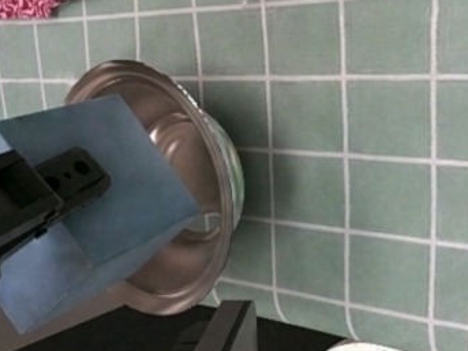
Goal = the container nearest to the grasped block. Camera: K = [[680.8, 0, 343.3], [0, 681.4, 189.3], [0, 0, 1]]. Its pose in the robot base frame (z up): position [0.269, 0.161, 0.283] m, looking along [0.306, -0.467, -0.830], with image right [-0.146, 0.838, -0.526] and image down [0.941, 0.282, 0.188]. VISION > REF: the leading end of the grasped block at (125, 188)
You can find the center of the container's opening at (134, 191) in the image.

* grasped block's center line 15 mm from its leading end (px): (103, 197)
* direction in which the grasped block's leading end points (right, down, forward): [0.45, -0.28, 0.85]
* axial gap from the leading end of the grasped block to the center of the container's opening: 11.4 mm
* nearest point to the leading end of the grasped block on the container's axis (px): (116, 195)
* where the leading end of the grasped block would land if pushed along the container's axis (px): (142, 184)
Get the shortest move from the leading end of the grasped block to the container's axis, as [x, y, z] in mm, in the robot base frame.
[6.0, -6.1, 0.0]
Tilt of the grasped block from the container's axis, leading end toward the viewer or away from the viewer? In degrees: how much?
3.1° away
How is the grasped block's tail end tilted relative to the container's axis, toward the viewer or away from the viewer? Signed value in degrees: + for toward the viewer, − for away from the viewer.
3.1
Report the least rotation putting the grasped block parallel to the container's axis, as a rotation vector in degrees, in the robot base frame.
[5, -4, 0]
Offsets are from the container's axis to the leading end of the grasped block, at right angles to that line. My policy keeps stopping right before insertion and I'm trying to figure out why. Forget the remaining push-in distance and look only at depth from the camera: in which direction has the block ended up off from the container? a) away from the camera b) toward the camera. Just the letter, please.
b
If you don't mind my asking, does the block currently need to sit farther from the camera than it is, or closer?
farther
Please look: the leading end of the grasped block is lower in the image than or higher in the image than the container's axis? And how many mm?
2.7 mm higher
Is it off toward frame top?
Yes
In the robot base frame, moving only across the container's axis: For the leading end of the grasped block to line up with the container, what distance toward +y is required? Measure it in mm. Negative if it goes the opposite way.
-6.1
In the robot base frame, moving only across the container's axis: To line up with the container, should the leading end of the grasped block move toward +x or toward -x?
+x
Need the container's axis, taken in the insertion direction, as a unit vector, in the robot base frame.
[0.00, 0.00, -1.00]
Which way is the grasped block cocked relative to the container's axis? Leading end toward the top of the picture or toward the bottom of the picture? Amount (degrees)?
6.3° up
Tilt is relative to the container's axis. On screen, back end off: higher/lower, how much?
Lower, 6.3°
